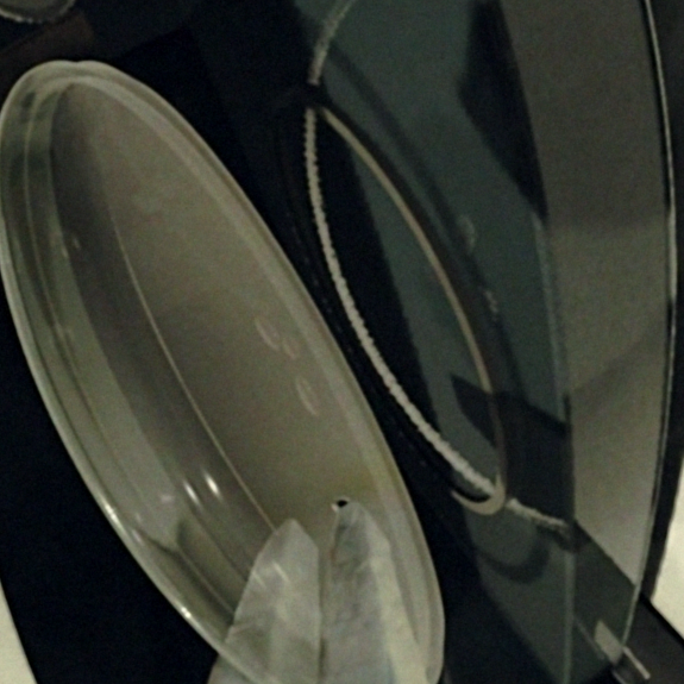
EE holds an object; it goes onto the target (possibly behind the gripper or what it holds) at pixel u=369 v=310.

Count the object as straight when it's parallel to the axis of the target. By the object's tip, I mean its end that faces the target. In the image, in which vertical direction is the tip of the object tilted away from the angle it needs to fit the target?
Up
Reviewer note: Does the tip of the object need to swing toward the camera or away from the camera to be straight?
The tip needs to swing 14° away from the camera.
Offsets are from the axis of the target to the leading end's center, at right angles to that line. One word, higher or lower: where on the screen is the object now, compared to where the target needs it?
lower
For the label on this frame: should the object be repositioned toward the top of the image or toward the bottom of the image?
Top
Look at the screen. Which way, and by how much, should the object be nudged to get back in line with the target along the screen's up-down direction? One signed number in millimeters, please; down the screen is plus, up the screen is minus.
-2.0 mm
